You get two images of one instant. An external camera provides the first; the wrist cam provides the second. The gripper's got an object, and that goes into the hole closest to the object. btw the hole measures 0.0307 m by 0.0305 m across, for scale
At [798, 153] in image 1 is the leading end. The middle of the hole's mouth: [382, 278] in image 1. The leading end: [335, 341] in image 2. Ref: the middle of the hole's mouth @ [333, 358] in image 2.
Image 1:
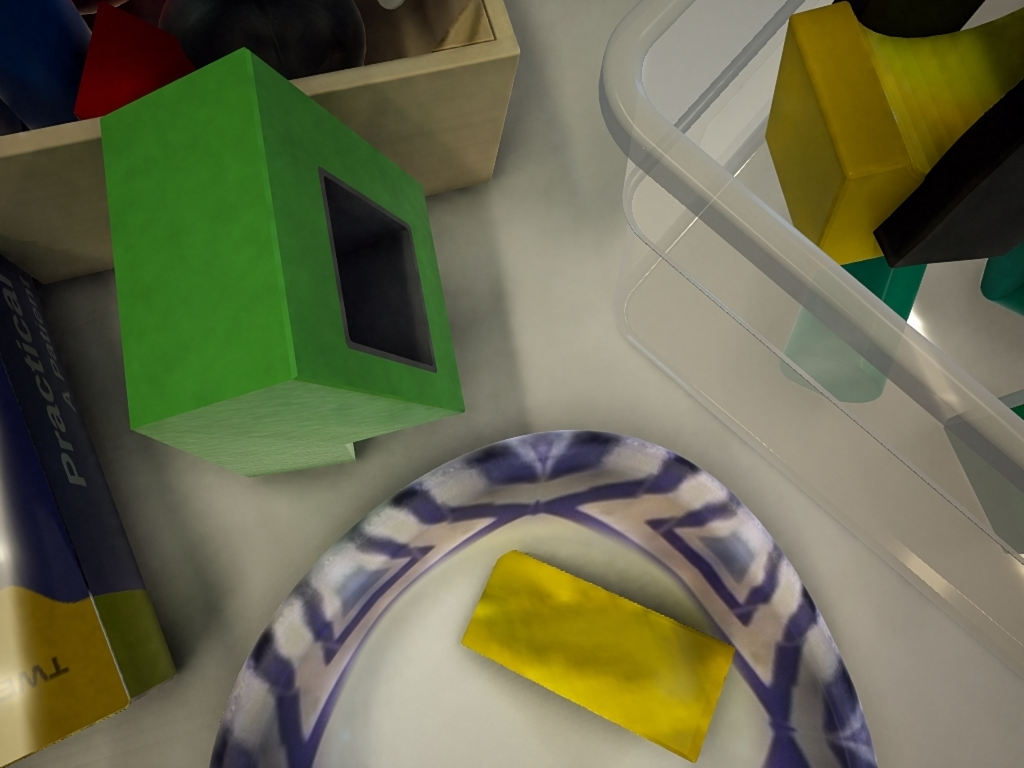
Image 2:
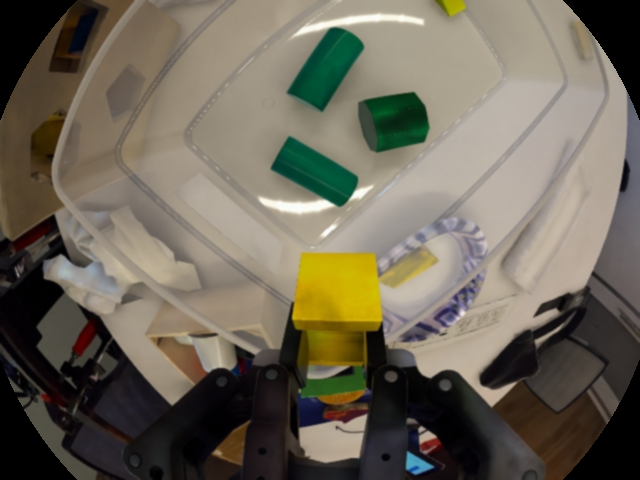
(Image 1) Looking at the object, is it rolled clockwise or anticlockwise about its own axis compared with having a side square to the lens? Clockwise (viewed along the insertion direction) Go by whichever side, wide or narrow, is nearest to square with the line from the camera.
Clockwise

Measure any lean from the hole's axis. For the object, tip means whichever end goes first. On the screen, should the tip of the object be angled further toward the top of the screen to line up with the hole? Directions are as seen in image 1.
No

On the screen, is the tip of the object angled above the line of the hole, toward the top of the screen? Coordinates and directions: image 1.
Yes

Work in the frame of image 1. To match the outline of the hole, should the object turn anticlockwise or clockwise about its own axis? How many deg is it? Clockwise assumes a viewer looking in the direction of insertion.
Anticlockwise, 9.0°

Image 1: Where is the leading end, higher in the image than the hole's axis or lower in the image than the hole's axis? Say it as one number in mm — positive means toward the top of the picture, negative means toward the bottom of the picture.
-3

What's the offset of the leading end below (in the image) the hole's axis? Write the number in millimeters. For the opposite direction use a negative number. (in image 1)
3

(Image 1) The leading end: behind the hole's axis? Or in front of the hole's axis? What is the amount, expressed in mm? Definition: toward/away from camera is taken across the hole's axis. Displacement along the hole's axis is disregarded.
Behind, 4 mm

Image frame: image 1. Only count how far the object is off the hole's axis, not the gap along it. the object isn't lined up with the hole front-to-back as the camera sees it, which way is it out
back, away from the camera

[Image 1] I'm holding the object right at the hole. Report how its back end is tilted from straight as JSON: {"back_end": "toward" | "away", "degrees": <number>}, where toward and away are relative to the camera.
{"back_end": "away", "degrees": 10.2}

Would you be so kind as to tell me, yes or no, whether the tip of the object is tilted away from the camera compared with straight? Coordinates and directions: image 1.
No

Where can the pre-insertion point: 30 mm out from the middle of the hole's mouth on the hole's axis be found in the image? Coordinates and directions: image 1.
[529, 227]

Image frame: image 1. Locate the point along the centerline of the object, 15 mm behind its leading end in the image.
[894, 130]

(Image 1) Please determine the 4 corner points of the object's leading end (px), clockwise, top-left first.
[788, 13], [846, 176], [807, 273], [763, 135]

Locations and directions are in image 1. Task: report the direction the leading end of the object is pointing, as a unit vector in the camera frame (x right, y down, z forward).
[-0.97, 0.20, 0.13]

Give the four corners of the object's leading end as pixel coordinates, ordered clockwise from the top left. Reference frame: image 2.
[311, 317], [361, 318], [362, 366], [307, 365]

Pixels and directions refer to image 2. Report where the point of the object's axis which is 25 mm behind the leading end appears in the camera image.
[336, 323]

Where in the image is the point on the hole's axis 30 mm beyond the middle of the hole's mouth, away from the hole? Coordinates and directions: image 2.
[333, 355]

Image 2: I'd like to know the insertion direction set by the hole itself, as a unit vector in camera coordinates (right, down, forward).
[0.04, 0.55, 0.83]

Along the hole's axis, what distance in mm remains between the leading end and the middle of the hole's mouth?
75 mm

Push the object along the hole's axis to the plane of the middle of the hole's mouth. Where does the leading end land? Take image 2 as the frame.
[334, 354]

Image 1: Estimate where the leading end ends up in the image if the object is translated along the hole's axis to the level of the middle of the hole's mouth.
[395, 289]
